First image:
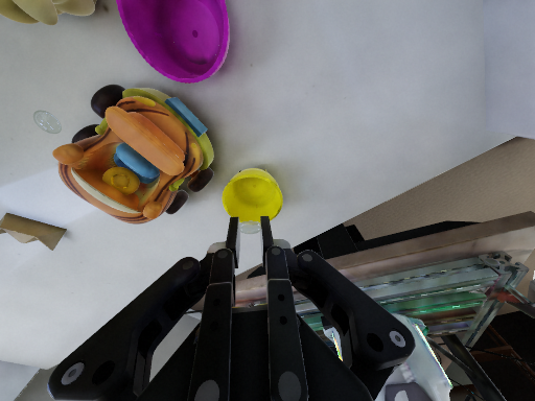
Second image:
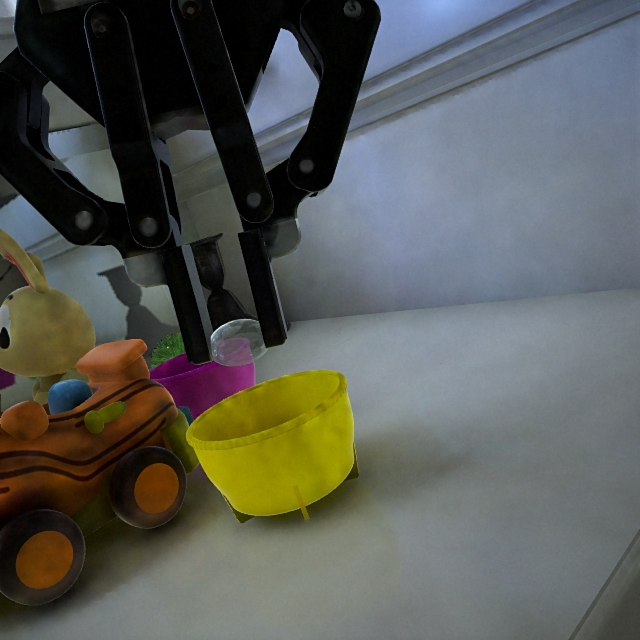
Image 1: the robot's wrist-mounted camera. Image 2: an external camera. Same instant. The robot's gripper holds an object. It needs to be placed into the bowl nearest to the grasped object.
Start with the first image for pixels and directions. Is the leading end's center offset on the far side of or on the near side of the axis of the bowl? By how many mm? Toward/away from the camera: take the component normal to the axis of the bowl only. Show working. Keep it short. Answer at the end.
The first image: leading end at [250, 224], bowl at [252, 202]
The second image: leading end at [241, 347], bowl at [265, 403]
Let g be the gap along the axis, d the offset away from the first image's camera, and s the offset to the right in the first image
s ≈ 0.5 mm
In the first image it looks 19.3 mm out along the axis: 0.57 g + 0.82 d = 19.3
In the second image it looks 20.0 mm out along the axis: 0.96 g - 0.28 d - 0.07 s = 20.0
Solving: g = 23.1 mm, d = 7.5 mm
Final answer: 7.5 mm to the far side
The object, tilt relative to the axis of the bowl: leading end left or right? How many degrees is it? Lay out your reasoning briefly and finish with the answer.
Leading end at [250, 224]
10 mm back along its center line: [250, 235]
If it were straight, that would be at [249, 232]
The difference has a component of 1.6 px right
At about 1.2 px/mm, that's 1.6 / 1.2 = 1.3 mm
Its back end leans asin(1.3 / 10) = 7° that way, so its leading end points left
Final answer: 7° left
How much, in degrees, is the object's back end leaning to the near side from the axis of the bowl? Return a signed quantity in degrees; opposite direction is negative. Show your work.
If it were straight, the object would be seen about 42° from end-on
It's seen about 68° from end-on
Its back end leans 68 - 42 = 26° to the far side, so its leading end points to the near side
Final answer: -26
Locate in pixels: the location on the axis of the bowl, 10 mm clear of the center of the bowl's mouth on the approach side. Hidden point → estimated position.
[251, 208]
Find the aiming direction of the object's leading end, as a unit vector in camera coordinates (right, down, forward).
[-0.06, -0.87, 0.50]
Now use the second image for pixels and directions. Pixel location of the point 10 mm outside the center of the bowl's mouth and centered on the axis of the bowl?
[256, 377]
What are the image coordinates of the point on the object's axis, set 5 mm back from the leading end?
[237, 336]
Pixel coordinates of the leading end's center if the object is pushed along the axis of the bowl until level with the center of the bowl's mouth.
[264, 410]
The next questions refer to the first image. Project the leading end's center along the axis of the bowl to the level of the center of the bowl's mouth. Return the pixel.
[252, 208]
